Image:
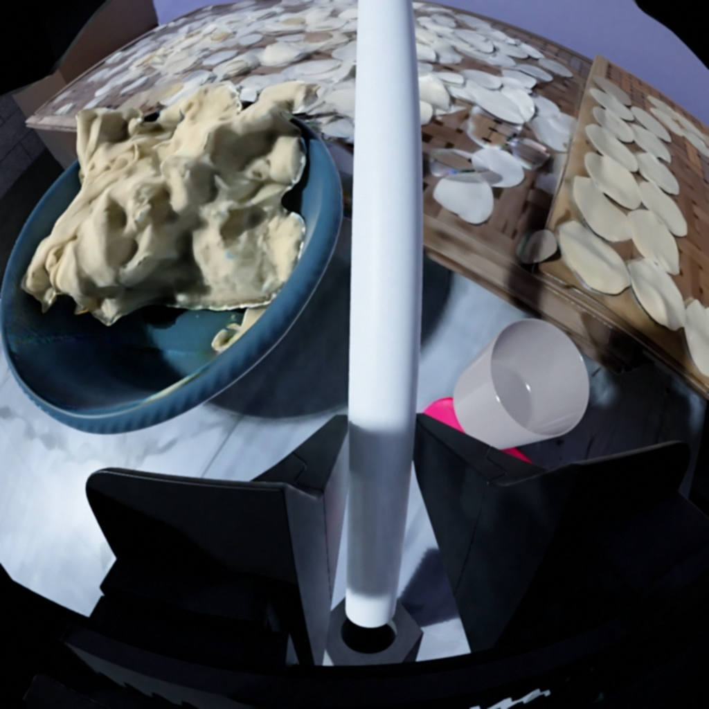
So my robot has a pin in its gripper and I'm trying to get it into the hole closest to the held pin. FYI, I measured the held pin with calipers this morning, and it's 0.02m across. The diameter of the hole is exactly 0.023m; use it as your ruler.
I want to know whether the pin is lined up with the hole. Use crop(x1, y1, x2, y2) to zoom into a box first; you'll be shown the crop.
crop(300, 449, 560, 709)
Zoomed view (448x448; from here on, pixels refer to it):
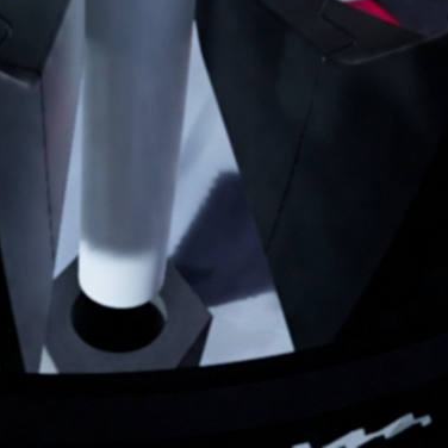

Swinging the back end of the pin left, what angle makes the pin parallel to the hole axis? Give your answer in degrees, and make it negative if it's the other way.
1

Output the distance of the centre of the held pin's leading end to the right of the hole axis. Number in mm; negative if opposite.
0.3

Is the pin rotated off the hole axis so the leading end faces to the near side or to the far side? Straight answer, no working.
near side

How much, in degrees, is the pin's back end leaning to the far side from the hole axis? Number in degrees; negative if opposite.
6

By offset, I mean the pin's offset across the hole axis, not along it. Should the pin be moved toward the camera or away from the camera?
toward the camera

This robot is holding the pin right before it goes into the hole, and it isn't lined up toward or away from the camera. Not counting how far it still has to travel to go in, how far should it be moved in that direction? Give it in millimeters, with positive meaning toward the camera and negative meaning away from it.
+6.0 mm
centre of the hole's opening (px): x=118, y=314
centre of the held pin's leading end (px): x=121, y=277
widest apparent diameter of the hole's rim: 96 px
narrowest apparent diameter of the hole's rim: 74 px
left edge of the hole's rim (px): x=70, y=312
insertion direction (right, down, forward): [0.01, 0.97, 0.24]
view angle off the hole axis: 30°
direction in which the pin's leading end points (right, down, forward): [-0.02, 0.99, 0.15]
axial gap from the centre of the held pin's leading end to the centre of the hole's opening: 8.8 mm
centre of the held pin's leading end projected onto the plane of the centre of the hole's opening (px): x=120, y=295
